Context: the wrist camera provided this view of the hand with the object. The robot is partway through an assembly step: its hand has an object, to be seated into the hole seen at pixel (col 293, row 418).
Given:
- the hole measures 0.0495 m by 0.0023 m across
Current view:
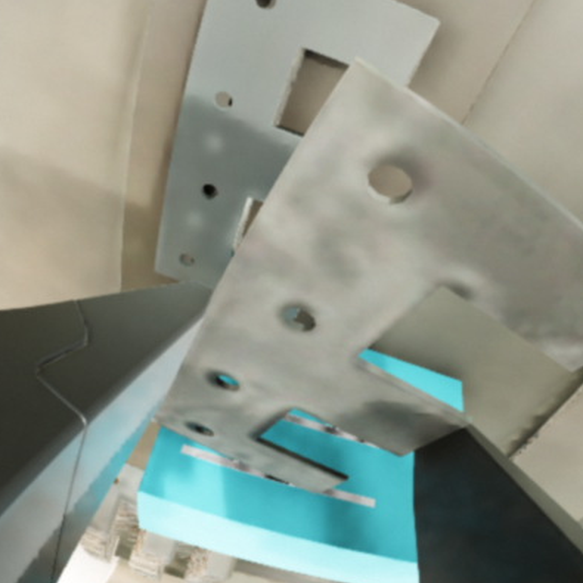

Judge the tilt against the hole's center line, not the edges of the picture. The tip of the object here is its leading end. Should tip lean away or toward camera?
toward

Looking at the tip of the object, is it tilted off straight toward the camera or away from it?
Away

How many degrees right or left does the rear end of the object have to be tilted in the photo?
11° left.

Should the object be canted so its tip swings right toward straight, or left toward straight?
Right

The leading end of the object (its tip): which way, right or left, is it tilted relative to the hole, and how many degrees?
Left, 11°

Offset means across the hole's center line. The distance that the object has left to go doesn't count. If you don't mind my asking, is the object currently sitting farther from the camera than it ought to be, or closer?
closer

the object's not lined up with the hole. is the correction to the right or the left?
to the right

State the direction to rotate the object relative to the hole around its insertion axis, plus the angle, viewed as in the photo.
counterclockwise, 3°
